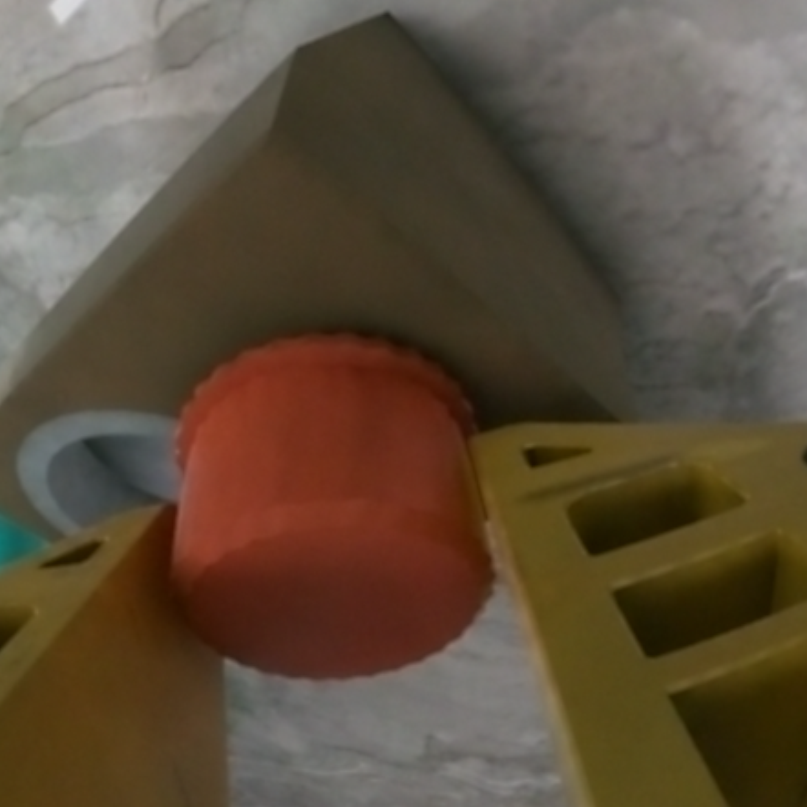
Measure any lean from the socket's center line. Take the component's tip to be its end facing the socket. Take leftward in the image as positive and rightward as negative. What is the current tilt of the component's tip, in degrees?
6°

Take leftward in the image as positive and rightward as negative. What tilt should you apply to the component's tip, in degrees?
-6°

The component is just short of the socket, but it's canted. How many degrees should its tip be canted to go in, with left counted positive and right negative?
-6°

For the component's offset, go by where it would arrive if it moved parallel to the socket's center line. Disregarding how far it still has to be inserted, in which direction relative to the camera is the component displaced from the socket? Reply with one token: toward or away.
toward

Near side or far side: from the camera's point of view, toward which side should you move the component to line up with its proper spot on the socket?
Far side

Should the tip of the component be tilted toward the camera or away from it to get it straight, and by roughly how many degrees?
Toward the camera, 9°

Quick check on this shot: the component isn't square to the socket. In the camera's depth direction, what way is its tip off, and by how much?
Away from the camera, 9°

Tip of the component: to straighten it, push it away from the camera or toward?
Toward

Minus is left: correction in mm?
-17.9 mm

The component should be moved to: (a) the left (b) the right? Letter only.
a
